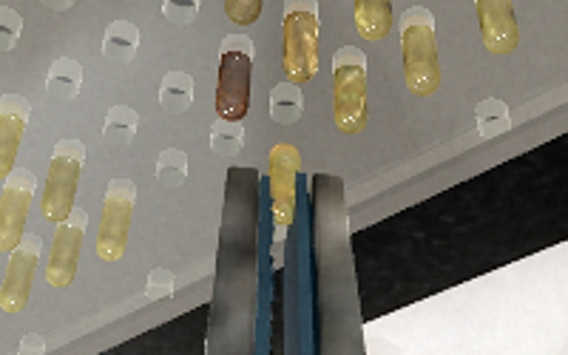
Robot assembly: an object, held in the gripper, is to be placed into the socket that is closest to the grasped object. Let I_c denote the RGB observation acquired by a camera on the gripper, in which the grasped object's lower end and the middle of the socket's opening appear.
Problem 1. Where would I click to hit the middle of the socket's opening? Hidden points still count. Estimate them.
(285, 112)

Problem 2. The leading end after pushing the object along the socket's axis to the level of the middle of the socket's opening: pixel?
(285, 131)

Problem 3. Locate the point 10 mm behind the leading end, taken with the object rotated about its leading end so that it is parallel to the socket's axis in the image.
(283, 184)

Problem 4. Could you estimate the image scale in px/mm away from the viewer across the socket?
3.7

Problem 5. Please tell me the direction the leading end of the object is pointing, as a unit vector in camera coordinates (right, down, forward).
[0.00, -0.72, 0.70]

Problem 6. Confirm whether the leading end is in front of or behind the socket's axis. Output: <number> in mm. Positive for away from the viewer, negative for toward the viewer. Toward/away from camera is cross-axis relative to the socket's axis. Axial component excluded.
5.1

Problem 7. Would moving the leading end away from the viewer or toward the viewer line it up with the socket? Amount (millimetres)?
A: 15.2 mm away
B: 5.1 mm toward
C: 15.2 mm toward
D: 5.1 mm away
B

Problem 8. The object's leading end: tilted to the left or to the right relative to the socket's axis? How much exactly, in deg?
0°

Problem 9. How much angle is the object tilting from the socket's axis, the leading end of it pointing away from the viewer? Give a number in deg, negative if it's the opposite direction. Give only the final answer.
0

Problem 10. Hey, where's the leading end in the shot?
(284, 147)

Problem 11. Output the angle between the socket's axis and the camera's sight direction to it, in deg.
42
